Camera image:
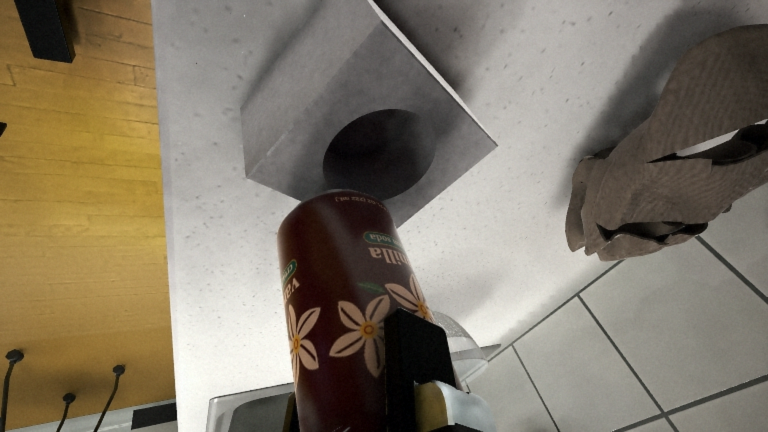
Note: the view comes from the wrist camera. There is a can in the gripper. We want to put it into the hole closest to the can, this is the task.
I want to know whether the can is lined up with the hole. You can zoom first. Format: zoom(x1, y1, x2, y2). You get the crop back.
zoom(160, 2, 590, 432)
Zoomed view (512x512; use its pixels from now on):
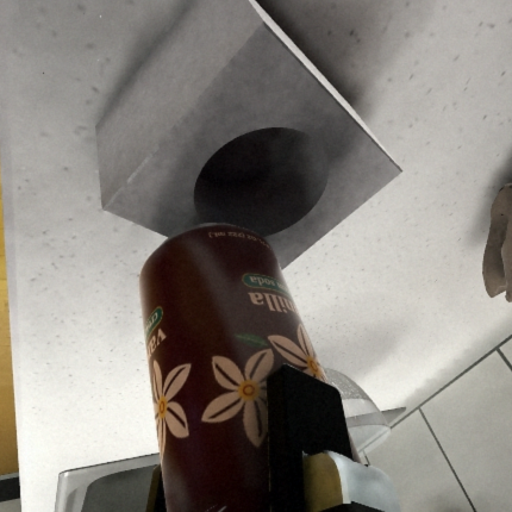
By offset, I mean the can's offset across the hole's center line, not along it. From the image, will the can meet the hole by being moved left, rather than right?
No
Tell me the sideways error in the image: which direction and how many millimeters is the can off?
Left, 33.1 mm
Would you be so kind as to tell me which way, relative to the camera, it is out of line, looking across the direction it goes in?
Away from the camera
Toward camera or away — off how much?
17.8 mm away from the camera.
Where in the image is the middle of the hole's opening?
[263, 189]
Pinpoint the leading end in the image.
[205, 261]
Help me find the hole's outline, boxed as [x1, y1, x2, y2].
[193, 127, 328, 239]
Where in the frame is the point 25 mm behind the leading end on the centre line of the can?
[218, 308]
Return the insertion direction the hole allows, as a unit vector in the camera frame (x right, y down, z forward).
[-0.29, -0.73, 0.61]
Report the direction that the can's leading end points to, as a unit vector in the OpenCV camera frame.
[-0.29, -0.73, 0.62]
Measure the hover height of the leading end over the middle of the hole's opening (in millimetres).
11.3
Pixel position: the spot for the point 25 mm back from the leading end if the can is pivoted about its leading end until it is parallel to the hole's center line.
[218, 308]
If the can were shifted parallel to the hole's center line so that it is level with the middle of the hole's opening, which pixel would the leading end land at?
[200, 242]
